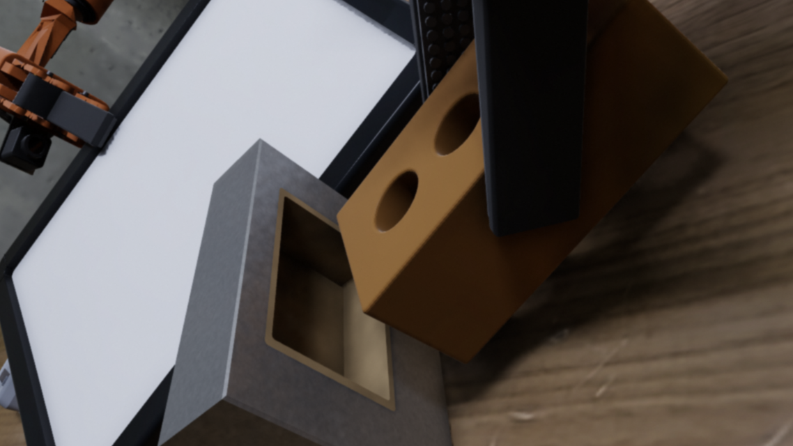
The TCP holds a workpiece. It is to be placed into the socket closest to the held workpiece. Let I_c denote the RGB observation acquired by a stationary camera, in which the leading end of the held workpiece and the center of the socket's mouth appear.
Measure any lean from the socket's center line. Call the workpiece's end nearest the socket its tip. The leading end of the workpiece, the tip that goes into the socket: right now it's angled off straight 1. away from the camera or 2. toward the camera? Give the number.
2
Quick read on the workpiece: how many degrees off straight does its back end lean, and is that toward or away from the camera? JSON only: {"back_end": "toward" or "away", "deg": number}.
{"back_end": "away", "deg": 8}
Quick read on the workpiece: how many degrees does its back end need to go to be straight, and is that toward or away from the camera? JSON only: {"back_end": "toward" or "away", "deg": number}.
{"back_end": "toward", "deg": 8}
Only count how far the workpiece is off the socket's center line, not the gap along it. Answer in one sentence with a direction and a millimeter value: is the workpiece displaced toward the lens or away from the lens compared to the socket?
It is displaced 11.8 mm away from the lens.
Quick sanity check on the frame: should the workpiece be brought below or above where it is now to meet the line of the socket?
Above
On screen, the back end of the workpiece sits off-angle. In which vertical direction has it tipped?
Up
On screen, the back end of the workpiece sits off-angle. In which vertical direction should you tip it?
Down
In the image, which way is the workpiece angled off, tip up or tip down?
Tip down
